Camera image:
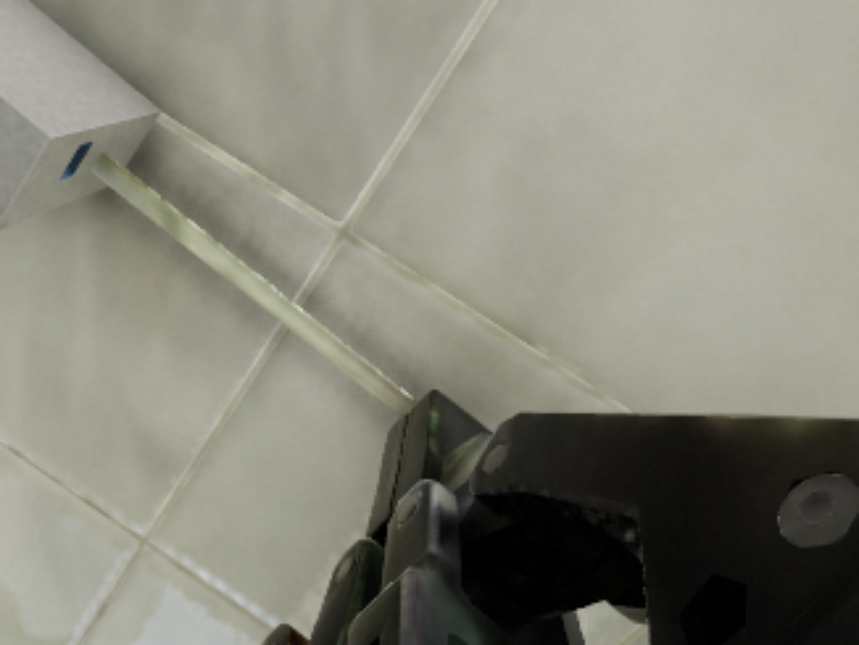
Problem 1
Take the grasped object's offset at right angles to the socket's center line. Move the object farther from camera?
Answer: No
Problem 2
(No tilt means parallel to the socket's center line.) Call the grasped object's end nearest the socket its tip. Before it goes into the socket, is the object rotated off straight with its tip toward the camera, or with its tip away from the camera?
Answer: It's rotated with its tip toward the camera.
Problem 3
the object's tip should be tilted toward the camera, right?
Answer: no
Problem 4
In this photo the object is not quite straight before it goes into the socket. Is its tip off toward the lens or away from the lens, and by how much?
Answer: Toward the lens, 2°
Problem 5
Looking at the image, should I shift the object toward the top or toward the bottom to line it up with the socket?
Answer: Shift it toward the bottom of the image.
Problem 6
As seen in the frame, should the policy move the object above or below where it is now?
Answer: Below
